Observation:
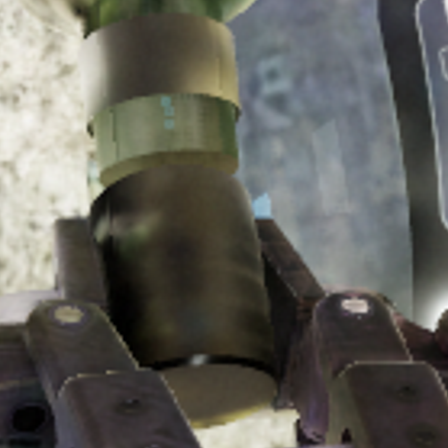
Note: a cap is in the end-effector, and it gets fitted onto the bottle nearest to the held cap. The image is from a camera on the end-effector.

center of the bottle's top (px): x=168, y=173
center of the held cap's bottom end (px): x=169, y=215
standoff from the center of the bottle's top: 8.8 mm
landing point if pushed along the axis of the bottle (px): x=165, y=170
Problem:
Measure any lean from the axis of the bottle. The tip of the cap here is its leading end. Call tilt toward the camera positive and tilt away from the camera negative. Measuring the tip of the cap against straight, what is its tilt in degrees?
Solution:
-20°
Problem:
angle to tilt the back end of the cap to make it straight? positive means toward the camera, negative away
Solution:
-20°
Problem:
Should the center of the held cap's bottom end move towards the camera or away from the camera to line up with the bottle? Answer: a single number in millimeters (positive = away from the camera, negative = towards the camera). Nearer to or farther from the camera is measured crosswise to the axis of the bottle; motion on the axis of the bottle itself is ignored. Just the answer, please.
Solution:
2.3
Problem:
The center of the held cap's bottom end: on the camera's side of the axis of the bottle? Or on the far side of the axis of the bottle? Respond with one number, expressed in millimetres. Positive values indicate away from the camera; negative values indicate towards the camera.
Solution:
-2.3
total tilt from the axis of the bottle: 20°
